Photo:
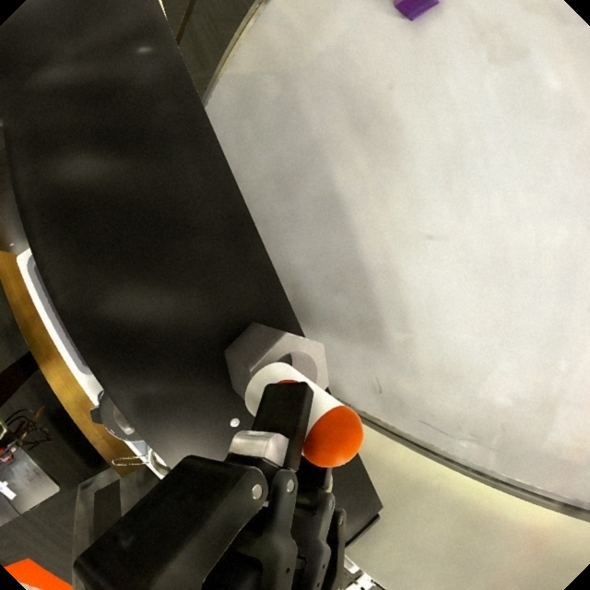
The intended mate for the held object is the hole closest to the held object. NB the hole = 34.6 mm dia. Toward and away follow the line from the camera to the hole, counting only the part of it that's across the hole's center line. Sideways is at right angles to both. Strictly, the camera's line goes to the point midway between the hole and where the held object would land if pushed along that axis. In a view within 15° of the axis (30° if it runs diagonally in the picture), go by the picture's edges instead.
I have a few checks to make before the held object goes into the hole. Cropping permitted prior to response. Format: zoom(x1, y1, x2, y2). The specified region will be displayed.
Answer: zoom(130, 260, 400, 530)
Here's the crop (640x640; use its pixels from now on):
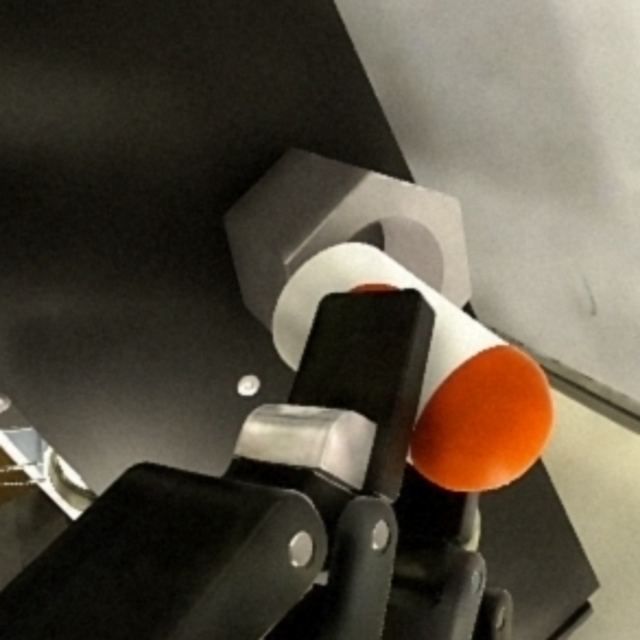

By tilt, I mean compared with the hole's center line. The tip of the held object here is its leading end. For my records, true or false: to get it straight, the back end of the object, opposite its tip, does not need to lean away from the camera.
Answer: True

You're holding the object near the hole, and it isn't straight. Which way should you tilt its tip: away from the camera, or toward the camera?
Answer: away
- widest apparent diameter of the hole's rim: 136 px
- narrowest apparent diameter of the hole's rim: 109 px
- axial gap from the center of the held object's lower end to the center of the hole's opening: 7.8 mm
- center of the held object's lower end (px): [335, 308]

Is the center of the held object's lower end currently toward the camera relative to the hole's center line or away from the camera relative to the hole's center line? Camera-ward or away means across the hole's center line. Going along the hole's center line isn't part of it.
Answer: toward

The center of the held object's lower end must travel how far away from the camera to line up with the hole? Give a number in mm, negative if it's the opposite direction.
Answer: 14.6
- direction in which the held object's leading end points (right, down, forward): [-0.61, -0.20, 0.77]
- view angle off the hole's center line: 37.4°

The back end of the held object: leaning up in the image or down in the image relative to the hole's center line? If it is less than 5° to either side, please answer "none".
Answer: none

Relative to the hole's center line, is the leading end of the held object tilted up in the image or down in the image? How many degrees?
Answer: up, 2.9°
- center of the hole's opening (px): [388, 283]
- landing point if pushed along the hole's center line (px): [320, 297]
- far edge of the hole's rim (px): [431, 311]
